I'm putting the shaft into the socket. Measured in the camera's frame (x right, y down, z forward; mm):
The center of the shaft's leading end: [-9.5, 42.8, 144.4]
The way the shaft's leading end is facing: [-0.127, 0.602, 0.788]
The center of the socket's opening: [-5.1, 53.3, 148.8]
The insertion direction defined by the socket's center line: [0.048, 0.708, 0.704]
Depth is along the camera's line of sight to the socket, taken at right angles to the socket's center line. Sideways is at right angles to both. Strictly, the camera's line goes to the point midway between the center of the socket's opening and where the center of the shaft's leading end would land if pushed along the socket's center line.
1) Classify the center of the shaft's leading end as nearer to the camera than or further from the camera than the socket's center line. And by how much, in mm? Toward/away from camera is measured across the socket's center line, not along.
Further, 4.9 mm
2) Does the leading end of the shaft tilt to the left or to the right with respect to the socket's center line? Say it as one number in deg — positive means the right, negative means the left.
-8.3
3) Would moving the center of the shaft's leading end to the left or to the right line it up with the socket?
Right
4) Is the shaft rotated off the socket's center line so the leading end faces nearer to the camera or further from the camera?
Further
